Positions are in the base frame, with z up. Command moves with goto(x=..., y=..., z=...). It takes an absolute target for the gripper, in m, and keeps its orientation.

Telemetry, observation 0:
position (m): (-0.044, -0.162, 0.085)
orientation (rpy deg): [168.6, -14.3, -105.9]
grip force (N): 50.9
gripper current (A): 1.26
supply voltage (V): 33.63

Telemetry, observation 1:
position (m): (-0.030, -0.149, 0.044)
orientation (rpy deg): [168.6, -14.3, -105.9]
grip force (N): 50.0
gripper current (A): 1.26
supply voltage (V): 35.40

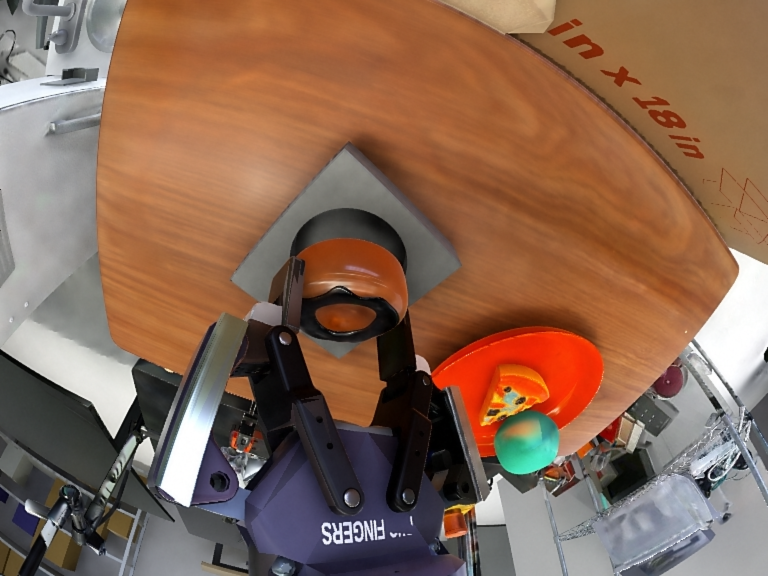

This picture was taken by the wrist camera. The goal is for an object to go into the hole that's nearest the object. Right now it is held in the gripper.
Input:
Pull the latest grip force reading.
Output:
50.0 N
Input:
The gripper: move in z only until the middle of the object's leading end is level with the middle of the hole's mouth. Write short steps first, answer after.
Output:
Now at (-0.030, -0.149, 0.044)
Move by (0.000, 0.000, -0.013)
x: -0.030 + 0.000 = -0.030
y: -0.149 + 0.000 = -0.149
z: 0.044 - 0.013 = 0.031
Final answer: goto(x=-0.030, y=-0.149, z=0.031)
